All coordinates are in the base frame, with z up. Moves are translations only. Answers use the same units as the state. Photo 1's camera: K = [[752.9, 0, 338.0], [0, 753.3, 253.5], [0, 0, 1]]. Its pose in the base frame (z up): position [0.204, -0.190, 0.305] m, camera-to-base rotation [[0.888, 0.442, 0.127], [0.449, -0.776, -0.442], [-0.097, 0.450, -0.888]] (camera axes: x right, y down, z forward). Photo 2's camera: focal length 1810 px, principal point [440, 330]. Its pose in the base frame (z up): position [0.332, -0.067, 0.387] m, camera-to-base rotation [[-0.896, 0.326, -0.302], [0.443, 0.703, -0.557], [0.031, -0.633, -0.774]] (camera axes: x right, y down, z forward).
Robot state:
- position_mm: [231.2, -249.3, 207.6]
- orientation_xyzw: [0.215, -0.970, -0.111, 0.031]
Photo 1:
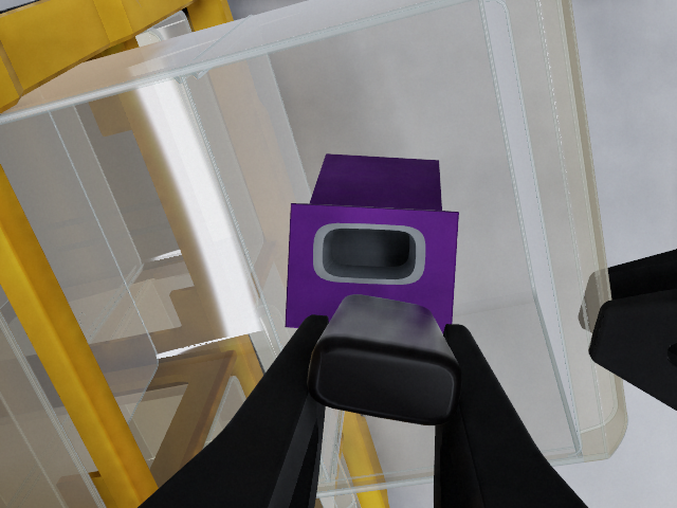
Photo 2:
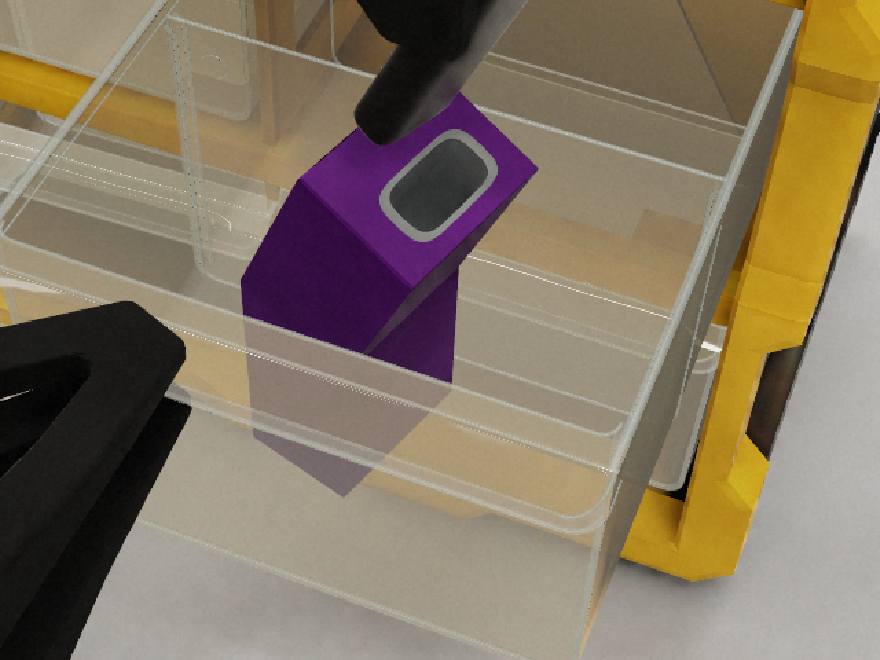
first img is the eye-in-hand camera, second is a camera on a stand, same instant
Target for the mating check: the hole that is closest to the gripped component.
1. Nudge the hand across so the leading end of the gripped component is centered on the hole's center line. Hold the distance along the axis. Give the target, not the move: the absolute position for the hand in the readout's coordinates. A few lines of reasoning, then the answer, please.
Now at [231.2, -249.3, 207.6]
Move by [-8.4, 8.2, -4.6]
x: 231.2 - 8.4 = 222.8
y: -249.3 + 8.2 = -241.1
z: 207.6 - 4.6 = 203.0
Final answer: [222.8, -241.1, 203.0]
